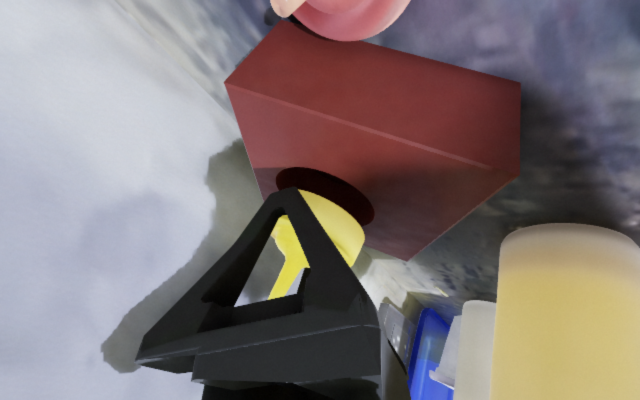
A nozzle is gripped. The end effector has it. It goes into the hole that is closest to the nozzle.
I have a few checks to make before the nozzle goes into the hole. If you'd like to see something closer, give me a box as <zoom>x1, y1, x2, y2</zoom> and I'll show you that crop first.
<zoom>200, 110, 450, 360</zoom>
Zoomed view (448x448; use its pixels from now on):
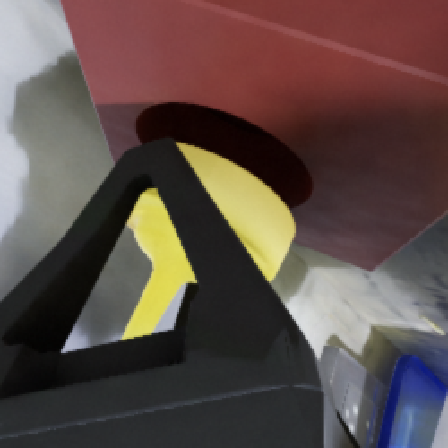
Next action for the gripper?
Tilt the nozzle's tail end 5° right, pivoting on its leading end. Shift the nozzle 2.0 mm left and 6.7 mm to the near side. Then push it straight in.
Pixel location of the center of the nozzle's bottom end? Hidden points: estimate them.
x=212, y=197
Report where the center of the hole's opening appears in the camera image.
x=220, y=162
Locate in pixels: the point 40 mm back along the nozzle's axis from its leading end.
x=148, y=312
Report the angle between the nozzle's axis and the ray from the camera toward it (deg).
66°
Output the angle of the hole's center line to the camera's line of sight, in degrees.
63°
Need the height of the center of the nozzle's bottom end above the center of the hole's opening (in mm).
9.1 mm
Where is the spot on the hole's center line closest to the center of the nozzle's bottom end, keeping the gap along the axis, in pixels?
x=209, y=186
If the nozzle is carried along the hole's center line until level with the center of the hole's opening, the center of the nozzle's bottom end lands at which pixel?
x=222, y=173
